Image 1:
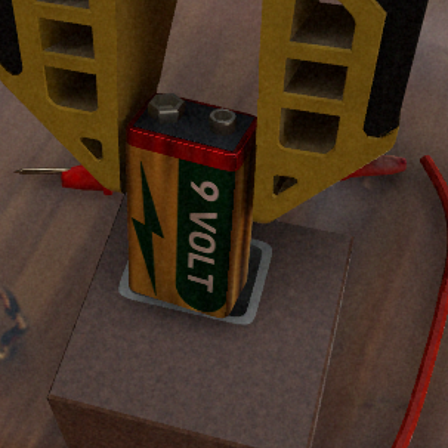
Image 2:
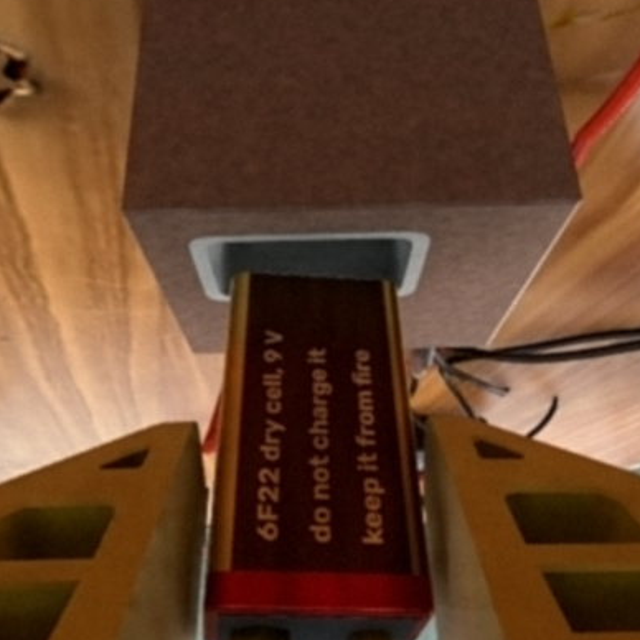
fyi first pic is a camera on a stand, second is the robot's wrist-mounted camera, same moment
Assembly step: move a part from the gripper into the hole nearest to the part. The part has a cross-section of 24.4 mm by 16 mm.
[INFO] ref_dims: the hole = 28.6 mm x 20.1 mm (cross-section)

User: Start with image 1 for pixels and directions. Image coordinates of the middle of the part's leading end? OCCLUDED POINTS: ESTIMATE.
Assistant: [188, 284]
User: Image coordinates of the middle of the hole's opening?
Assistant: [195, 269]
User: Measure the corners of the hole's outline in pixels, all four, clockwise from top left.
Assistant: [150, 222], [264, 246], [244, 319], [125, 292]
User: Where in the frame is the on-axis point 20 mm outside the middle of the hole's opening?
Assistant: [192, 223]
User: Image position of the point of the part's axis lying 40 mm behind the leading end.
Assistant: [193, 143]
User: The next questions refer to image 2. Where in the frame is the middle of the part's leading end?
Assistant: [310, 305]
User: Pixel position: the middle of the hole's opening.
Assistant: [310, 269]
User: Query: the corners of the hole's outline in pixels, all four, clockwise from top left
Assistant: [203, 242], [415, 236], [400, 293], [221, 297]
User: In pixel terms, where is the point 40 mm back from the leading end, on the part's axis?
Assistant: [313, 583]
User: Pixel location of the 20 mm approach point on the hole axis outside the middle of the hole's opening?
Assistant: [313, 405]
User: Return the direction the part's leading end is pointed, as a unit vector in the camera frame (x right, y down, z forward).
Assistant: [-0.01, -0.72, 0.70]
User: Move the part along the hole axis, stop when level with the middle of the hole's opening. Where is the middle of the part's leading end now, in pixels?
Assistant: [310, 286]
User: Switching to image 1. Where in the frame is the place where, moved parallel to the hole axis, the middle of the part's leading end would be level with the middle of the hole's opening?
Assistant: [188, 291]
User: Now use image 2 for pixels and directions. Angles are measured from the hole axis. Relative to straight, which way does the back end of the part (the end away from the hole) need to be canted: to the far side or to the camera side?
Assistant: Far side
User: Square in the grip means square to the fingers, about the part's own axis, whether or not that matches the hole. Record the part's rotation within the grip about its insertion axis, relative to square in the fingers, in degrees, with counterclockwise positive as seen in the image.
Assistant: -6.7°
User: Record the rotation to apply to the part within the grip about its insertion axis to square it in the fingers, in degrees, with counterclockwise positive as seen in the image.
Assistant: +6.7°
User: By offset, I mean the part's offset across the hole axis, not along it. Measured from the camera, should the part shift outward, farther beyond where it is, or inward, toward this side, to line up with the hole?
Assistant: Inward
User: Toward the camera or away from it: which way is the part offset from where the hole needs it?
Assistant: Away
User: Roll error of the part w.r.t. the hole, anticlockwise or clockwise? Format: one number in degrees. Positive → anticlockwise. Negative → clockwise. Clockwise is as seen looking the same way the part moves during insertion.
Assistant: -6.5
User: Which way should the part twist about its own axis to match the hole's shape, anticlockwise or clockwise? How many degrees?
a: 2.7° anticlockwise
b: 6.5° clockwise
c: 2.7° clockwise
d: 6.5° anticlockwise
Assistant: d
